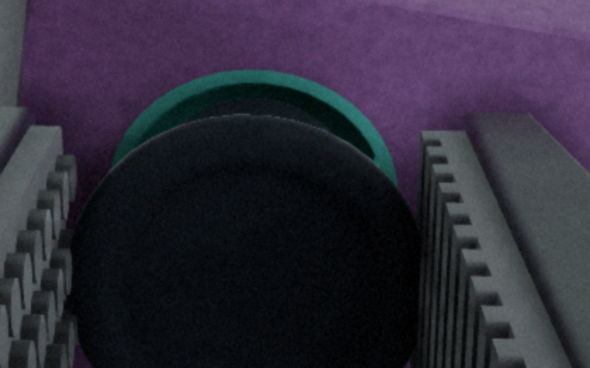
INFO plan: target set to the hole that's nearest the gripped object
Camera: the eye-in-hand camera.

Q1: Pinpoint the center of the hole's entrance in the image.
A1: [253, 200]
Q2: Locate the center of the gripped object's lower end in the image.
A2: [252, 195]
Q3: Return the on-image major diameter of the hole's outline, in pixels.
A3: 262 px
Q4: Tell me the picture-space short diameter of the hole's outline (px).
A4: 223 px
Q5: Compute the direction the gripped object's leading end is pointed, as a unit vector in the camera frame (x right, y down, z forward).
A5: [0.00, -0.45, 0.89]
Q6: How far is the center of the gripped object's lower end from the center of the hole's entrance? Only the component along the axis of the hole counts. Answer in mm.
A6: 2 mm
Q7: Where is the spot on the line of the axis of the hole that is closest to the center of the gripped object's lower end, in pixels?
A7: [252, 213]
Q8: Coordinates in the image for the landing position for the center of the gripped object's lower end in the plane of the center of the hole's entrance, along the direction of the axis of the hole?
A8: [253, 182]
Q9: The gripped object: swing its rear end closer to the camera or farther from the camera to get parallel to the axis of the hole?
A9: farther
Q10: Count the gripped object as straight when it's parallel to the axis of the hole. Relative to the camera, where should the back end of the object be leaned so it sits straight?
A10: Away from the camera
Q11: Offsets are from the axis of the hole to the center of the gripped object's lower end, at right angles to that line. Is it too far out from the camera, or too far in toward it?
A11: Too far in toward the camera, 2 mm.
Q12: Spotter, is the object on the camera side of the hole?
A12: Yes
